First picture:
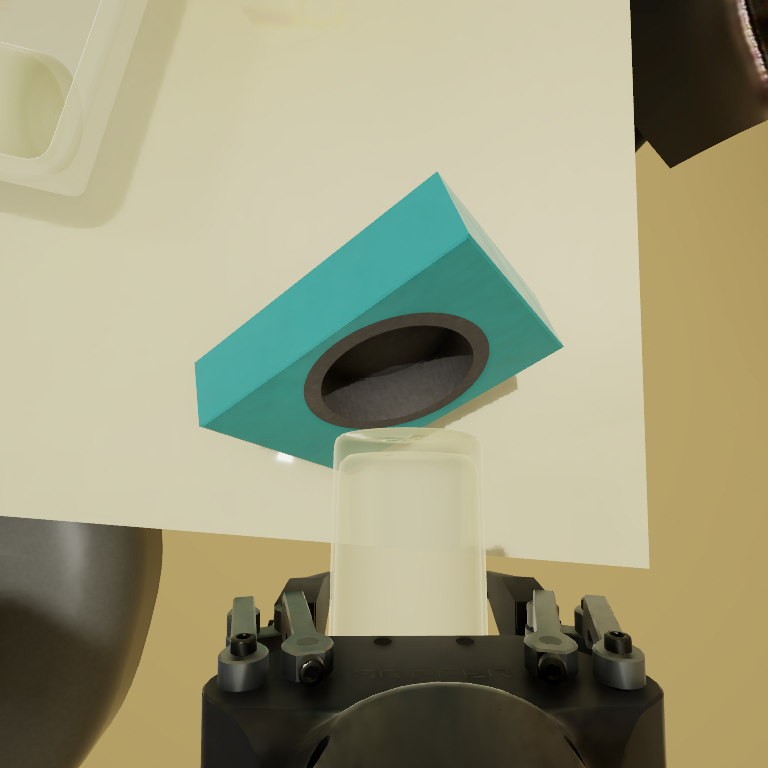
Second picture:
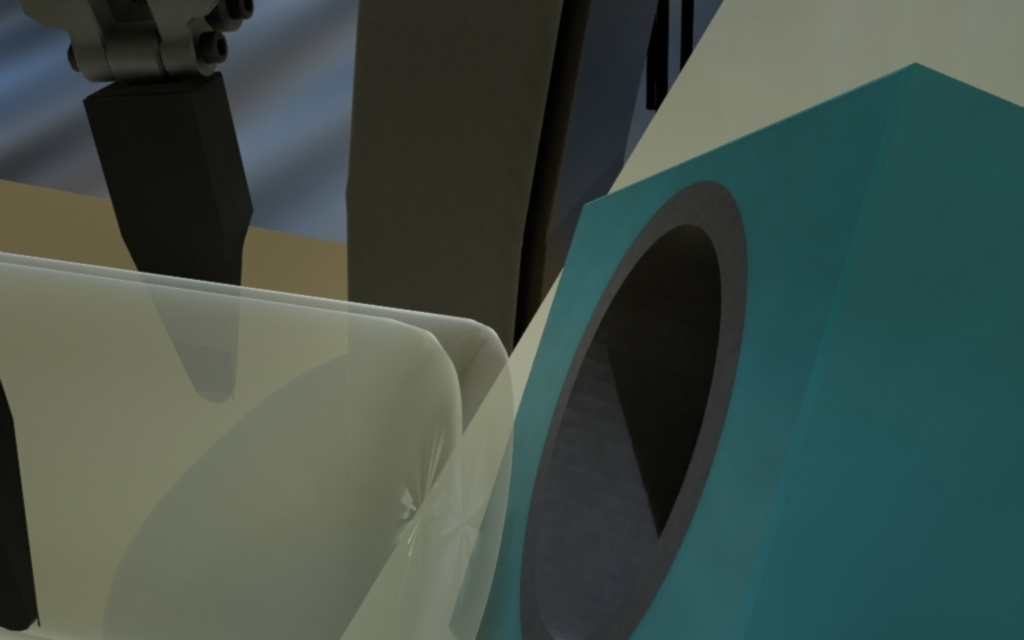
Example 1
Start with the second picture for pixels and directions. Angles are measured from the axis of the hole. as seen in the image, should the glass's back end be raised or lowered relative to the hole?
it should be raised.
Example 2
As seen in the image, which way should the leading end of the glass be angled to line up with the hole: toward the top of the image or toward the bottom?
bottom
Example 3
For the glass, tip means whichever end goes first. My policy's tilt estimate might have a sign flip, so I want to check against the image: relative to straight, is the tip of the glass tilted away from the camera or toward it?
The tip is tilted toward the camera.
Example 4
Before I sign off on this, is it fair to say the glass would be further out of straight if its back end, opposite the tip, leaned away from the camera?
Yes
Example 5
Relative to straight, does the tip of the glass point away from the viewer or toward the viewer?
toward
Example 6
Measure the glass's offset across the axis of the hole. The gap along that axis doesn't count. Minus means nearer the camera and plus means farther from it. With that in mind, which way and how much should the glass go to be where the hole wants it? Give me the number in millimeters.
-14.5 mm
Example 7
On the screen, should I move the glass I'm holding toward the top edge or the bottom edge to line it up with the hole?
top
